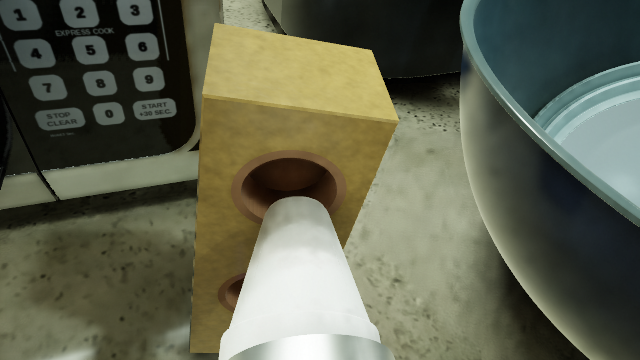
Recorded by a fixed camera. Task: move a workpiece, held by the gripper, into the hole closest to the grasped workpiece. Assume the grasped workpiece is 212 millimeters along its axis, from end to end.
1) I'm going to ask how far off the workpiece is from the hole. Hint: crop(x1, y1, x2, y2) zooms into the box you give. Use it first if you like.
crop(100, 70, 390, 360)
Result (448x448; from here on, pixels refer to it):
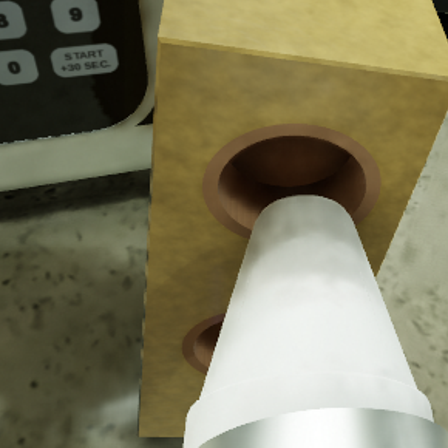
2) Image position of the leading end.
(303, 217)
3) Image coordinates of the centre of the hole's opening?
(293, 189)
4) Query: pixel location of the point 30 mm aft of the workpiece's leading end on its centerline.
(310, 366)
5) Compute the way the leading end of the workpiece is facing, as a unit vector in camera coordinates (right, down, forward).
[-0.07, -0.73, 0.68]
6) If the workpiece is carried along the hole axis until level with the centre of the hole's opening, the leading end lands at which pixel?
(302, 202)
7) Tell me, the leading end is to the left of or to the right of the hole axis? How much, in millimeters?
Right, 2 mm
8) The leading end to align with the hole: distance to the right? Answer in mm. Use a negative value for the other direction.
-2
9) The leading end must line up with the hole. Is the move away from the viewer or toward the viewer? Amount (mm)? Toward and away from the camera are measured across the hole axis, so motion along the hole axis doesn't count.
Toward, 4 mm
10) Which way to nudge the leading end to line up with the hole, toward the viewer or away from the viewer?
Toward
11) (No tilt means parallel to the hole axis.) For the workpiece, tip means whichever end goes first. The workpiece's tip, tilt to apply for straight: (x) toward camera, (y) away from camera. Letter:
y
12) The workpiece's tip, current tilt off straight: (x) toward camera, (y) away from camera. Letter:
x
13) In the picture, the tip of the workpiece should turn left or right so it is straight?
left
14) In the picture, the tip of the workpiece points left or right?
right
